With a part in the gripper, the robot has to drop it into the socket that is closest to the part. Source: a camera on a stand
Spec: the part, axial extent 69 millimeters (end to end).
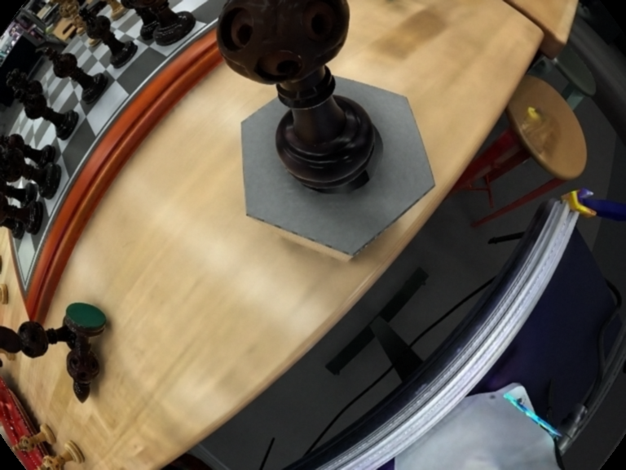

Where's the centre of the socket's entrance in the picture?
(333, 146)
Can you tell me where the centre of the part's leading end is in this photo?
(327, 146)
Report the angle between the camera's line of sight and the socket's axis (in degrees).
28°
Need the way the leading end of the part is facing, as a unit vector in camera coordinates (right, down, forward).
[0.22, 0.19, 0.96]
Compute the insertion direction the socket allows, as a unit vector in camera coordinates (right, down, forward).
[0.09, 0.14, 0.99]
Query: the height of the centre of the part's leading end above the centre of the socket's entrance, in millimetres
3.3 mm
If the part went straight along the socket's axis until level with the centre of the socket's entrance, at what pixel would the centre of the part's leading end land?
(328, 151)
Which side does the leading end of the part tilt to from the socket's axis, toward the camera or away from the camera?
Toward
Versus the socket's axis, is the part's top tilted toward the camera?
No
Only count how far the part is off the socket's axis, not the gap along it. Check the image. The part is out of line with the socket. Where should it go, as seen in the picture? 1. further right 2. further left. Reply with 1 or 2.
1
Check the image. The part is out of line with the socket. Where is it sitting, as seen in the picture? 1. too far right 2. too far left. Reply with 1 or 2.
2
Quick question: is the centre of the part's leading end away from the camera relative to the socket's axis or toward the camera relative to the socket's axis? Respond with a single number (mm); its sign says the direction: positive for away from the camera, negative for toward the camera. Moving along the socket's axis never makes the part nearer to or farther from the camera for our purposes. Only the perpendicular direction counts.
-1.7
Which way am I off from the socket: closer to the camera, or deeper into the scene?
Closer to the camera.
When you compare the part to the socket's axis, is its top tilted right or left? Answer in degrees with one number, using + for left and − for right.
7
